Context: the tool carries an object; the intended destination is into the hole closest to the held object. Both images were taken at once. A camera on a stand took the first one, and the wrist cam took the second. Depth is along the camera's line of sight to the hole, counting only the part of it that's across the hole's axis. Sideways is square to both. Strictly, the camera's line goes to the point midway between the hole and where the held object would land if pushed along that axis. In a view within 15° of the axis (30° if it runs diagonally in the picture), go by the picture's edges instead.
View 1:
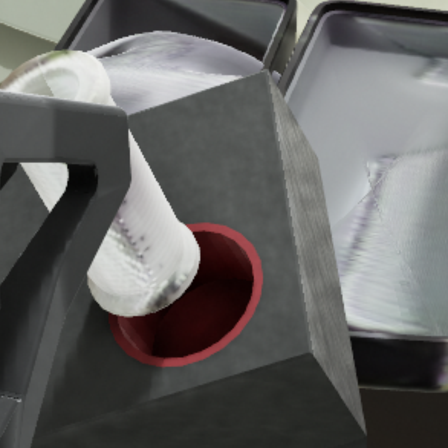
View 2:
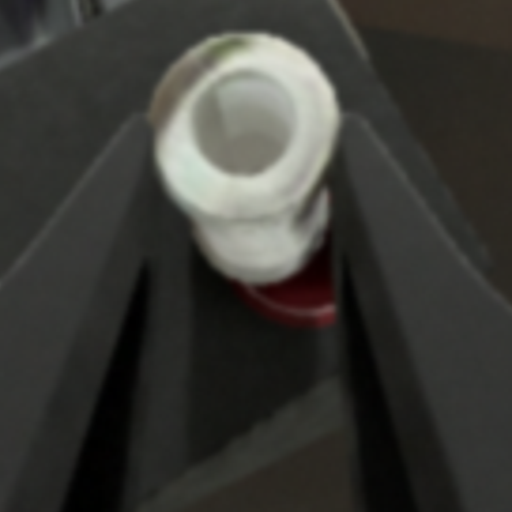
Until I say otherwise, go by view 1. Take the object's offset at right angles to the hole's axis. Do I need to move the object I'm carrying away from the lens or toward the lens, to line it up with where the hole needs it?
I need to move it toward the lens.
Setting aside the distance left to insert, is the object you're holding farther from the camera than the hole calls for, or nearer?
Farther
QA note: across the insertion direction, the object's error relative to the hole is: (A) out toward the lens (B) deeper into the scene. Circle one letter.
B
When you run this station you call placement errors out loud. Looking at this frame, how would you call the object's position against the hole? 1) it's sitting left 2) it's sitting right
1
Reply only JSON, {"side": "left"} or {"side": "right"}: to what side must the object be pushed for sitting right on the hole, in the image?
{"side": "right"}
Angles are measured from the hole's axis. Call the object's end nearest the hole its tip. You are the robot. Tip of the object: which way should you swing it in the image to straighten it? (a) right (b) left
a
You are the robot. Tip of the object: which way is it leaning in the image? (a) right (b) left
b
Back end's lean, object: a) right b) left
a
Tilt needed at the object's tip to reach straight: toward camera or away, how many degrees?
Away, 5°
